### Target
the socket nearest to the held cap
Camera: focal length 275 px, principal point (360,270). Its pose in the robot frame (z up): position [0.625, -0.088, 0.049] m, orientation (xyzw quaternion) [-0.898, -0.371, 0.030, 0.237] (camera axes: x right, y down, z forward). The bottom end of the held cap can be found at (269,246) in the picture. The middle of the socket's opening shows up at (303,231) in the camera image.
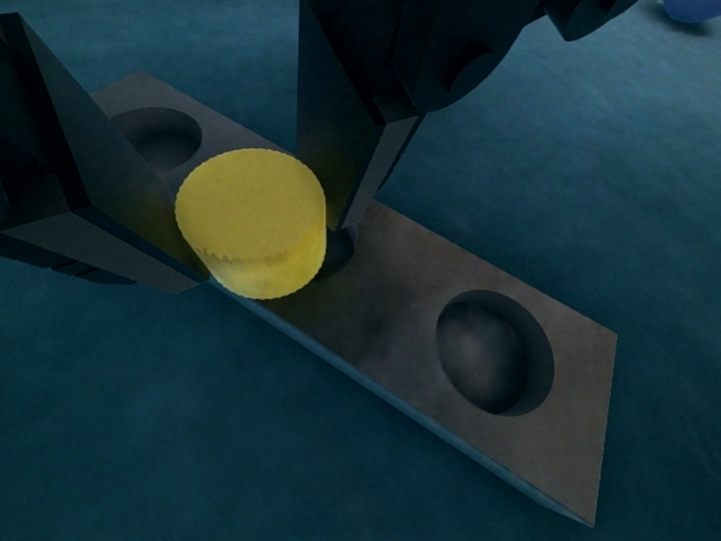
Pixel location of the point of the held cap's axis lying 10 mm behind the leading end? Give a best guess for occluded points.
(261,224)
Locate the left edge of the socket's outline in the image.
(245,241)
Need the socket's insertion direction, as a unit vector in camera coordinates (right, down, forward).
[-0.12, 0.45, 0.89]
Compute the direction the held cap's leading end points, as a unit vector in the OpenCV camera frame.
[-0.12, 0.44, 0.89]
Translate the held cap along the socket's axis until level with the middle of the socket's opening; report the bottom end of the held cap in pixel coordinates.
(269,249)
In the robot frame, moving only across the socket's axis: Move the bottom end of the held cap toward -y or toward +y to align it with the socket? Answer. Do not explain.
+y
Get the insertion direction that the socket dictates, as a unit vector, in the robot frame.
[0.00, 0.00, -1.00]
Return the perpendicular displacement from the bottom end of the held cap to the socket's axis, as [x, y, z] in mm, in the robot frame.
[1.5, 10.4, 0.0]
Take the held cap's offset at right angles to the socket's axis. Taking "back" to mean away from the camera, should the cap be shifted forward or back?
back
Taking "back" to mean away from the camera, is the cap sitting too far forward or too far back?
too far forward
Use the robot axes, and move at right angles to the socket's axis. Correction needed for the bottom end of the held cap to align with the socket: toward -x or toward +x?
+x
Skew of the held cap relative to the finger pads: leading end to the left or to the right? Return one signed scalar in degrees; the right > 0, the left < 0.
-0.5
